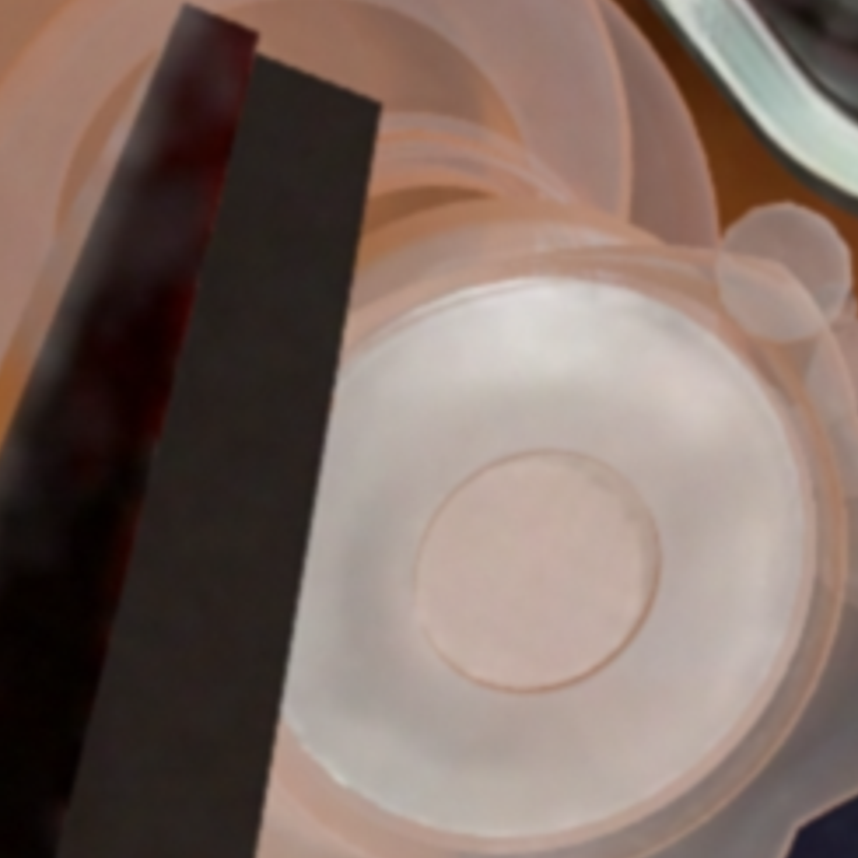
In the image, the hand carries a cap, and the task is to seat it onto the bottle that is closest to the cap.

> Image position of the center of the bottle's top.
(422, 388)

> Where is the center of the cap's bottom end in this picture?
(497, 482)

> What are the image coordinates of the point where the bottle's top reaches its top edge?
(422, 158)

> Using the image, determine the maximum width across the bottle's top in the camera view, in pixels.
473

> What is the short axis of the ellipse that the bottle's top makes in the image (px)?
431

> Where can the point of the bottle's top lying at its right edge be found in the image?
(641, 369)

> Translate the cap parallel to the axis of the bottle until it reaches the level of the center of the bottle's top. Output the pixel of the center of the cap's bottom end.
(407, 370)

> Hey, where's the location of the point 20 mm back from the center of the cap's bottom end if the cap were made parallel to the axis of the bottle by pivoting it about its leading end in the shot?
(585, 591)

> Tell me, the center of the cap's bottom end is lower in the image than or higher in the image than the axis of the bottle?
higher

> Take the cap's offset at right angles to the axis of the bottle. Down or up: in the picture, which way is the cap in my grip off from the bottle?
up

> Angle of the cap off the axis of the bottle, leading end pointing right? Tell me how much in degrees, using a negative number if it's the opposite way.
5.0

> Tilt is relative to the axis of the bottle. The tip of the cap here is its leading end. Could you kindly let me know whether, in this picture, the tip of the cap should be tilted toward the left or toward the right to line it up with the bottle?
The tip should be tilted toward the left.

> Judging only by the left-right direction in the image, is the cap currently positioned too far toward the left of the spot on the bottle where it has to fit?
Yes

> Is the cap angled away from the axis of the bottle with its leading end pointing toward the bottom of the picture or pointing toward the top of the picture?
up
